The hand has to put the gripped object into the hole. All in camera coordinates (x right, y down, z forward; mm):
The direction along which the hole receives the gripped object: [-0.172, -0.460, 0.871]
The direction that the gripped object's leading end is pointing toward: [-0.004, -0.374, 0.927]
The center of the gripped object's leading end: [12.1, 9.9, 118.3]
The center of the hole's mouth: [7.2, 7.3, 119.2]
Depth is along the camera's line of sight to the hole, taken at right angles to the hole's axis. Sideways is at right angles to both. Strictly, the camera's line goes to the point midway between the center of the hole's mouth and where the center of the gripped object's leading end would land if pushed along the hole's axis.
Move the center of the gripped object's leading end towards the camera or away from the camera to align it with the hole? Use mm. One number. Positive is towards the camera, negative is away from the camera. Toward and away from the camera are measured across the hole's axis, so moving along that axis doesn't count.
3.4
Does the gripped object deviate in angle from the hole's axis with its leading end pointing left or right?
Right
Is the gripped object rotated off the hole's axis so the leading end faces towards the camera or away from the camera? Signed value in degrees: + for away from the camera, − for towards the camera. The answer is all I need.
9
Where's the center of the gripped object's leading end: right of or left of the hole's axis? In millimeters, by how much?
Right, 3.4 mm
